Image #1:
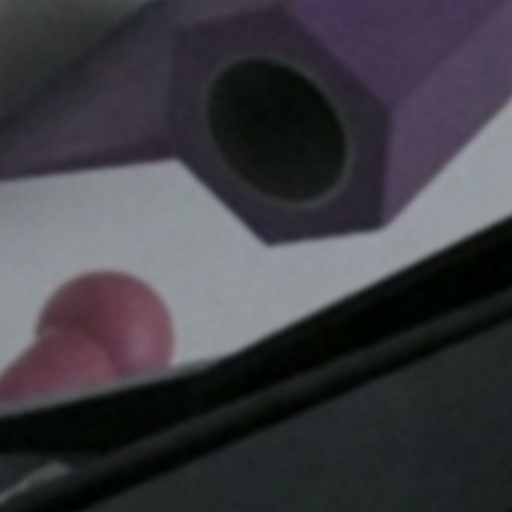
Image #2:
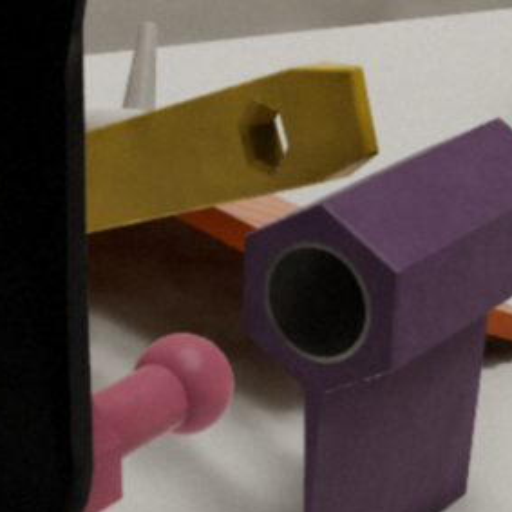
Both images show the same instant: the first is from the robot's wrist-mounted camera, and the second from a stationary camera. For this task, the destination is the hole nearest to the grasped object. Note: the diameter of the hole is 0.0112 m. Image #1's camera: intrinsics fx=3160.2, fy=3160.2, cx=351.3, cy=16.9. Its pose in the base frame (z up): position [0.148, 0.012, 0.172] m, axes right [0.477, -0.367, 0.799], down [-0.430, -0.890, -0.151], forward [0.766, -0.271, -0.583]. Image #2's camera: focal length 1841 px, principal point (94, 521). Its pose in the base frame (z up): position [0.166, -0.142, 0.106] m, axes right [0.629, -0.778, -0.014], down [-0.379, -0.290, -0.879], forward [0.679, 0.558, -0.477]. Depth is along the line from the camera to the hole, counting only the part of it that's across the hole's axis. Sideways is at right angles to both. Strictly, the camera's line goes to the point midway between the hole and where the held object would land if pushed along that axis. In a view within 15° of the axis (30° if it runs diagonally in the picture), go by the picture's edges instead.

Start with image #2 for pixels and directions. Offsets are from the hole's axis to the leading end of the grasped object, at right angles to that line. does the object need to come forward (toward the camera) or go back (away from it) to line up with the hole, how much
back, 2.3 mm

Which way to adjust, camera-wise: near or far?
Far.

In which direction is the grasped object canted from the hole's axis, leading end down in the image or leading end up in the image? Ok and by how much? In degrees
0°
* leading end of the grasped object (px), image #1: (141, 304)
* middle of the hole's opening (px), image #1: (275, 130)
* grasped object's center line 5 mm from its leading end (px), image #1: (99, 344)
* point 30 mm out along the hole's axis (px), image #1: (37, 351)
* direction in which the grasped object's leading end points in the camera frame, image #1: [0.48, -0.43, 0.76]
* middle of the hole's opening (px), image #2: (316, 302)
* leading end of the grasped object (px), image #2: (212, 368)
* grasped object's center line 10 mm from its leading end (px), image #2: (144, 405)
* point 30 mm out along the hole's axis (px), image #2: (127, 406)
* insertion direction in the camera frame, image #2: [0.63, -0.38, 0.68]
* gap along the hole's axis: 20.5 mm
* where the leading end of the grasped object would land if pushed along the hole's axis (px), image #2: (335, 299)
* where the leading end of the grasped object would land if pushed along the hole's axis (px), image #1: (297, 157)

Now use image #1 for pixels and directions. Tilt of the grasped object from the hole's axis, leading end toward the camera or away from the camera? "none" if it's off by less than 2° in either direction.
none

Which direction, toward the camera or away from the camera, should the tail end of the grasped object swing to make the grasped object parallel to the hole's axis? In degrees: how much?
0°
